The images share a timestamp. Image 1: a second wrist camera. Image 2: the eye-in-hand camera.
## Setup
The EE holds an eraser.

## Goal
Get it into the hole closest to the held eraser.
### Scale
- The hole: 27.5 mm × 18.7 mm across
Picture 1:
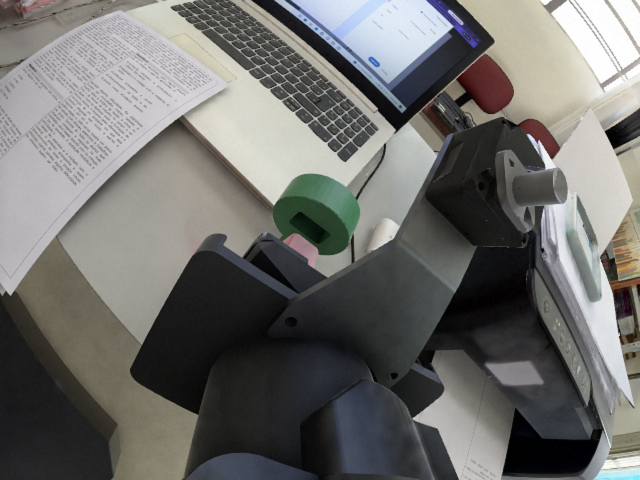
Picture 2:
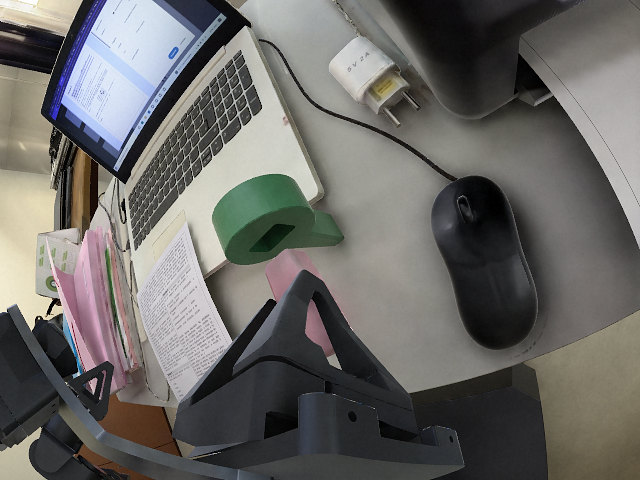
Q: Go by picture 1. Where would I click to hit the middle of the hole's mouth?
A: (309, 228)

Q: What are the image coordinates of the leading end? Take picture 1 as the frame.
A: (301, 243)

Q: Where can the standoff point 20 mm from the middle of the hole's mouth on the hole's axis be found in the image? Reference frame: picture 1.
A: (297, 250)

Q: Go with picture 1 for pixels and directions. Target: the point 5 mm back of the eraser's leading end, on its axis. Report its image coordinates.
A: (299, 249)

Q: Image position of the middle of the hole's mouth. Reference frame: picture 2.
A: (272, 238)

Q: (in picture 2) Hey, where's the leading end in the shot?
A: (282, 258)

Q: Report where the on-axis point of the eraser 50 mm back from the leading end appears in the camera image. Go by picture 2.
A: (324, 335)

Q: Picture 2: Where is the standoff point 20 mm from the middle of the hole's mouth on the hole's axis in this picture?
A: (286, 267)

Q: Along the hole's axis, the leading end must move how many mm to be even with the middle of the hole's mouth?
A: 13.8 mm

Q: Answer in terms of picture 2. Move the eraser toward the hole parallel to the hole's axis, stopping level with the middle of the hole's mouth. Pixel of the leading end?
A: (272, 238)

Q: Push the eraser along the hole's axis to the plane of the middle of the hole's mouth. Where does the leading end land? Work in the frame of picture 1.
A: (309, 229)

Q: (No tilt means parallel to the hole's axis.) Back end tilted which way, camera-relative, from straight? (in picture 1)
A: Toward the camera.

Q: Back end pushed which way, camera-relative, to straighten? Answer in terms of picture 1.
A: Away from the camera.

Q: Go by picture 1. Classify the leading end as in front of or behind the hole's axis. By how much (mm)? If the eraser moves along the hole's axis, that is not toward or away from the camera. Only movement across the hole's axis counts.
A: Behind, 0.5 mm

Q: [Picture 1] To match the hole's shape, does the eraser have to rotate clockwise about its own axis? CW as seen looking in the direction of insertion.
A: No

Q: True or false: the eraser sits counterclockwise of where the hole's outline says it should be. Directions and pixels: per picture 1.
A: False.

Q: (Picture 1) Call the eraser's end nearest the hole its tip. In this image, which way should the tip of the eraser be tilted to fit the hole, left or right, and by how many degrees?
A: Right, 4 degrees

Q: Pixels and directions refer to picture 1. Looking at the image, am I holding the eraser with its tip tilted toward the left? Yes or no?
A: Yes
